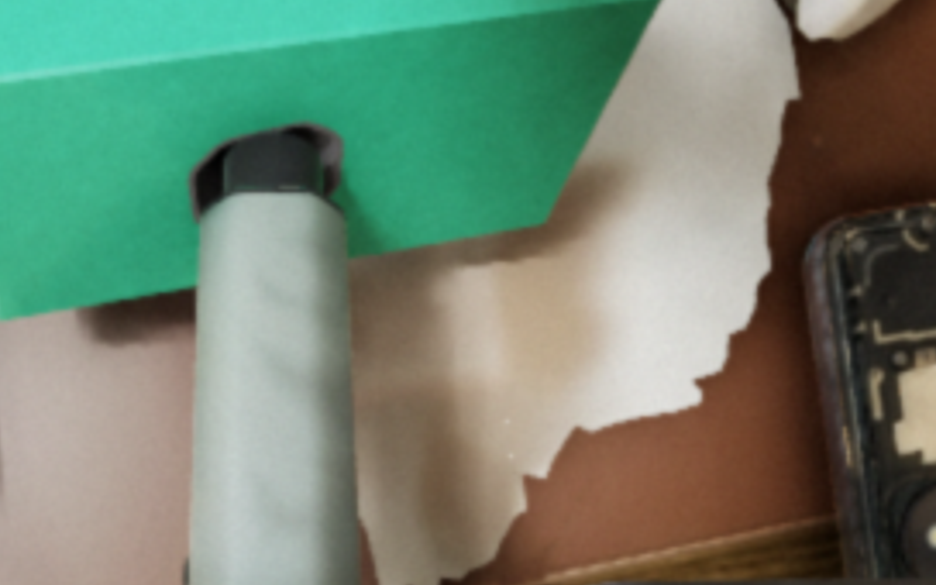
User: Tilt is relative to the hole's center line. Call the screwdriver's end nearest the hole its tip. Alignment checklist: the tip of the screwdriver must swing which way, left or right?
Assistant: left
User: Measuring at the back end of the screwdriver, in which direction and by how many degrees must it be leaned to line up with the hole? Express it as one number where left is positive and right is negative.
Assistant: -14°
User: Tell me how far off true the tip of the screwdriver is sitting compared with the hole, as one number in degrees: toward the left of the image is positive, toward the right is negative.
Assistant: -14°
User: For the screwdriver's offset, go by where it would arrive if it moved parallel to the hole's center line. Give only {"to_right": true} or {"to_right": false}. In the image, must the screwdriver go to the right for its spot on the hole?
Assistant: {"to_right": false}
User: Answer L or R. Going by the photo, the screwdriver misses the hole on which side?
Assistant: R
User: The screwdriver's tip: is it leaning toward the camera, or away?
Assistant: away
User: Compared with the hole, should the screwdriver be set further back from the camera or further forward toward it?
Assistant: Further back
